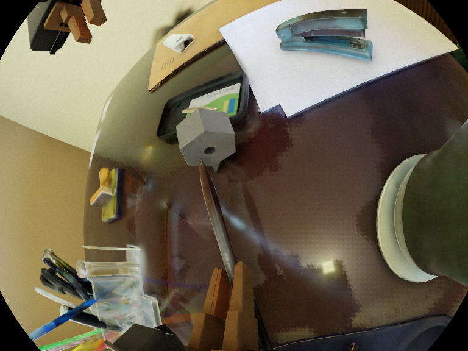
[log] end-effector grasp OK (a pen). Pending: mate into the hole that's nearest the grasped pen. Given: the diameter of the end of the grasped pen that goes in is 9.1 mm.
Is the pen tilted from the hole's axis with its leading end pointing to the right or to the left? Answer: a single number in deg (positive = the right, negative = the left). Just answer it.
-0.2

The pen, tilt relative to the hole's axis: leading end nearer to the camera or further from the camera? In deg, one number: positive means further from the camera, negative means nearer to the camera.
-1.2

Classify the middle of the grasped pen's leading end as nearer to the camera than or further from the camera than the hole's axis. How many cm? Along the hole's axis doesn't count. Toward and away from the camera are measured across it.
further, 0.38 cm

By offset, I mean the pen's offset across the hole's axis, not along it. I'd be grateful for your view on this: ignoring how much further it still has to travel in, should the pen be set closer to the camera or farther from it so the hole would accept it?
closer
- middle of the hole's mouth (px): [209, 150]
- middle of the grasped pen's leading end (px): [200, 158]
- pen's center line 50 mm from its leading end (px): [215, 213]
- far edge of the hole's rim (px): [210, 154]
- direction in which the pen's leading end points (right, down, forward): [-0.30, -0.86, 0.41]
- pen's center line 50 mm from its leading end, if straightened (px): [215, 212]
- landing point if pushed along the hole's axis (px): [200, 156]
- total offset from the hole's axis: 1.00 cm
